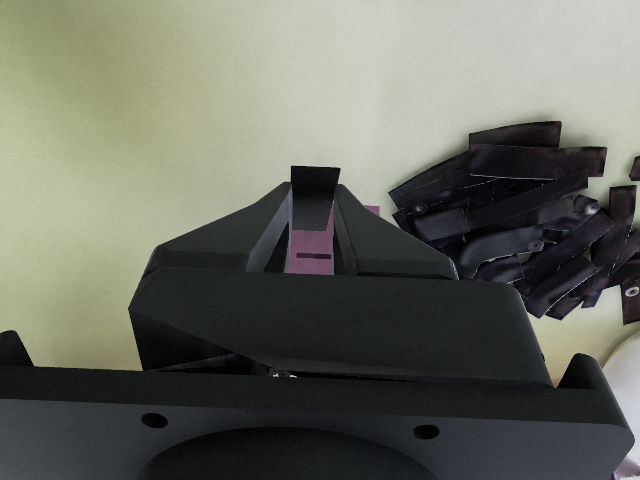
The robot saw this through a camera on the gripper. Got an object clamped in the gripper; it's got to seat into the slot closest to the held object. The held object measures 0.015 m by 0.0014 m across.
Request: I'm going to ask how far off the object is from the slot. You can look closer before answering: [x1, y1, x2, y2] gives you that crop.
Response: [220, 130, 420, 330]
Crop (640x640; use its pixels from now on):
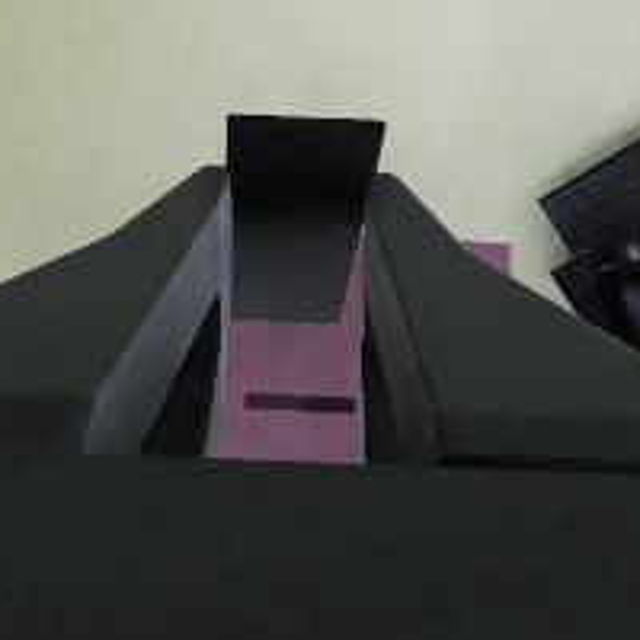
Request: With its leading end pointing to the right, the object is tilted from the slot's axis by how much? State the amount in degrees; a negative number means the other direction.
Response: -1
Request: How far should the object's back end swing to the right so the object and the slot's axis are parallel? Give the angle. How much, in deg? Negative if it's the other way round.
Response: -1
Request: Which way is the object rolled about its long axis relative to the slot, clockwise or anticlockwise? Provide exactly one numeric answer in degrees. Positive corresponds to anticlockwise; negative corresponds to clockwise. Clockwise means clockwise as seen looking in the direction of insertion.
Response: 1
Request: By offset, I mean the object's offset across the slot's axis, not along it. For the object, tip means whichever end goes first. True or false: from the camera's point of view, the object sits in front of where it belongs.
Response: True
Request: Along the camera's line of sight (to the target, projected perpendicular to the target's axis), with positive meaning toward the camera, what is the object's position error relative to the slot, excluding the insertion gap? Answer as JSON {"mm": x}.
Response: {"mm": 1.8}
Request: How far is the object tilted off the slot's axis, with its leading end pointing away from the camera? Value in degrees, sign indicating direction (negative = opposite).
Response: 8
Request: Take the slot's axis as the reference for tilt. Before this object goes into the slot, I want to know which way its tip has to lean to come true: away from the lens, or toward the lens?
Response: Toward the lens
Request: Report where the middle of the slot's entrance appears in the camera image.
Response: [300, 403]
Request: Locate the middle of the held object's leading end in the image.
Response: [282, 318]
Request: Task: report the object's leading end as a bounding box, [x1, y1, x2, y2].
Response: [222, 311, 341, 325]
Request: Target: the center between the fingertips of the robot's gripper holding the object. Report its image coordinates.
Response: [298, 223]
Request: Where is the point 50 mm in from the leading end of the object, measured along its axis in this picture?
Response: [302, 156]
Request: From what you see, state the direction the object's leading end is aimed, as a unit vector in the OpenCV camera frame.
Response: [-0.06, 0.30, 0.95]
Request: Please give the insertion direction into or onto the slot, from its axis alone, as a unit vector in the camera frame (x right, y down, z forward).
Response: [-0.06, 0.43, 0.90]
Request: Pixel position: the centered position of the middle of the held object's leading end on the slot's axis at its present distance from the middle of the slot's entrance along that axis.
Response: [311, 308]
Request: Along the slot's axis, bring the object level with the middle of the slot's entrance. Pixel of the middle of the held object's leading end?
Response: [274, 412]
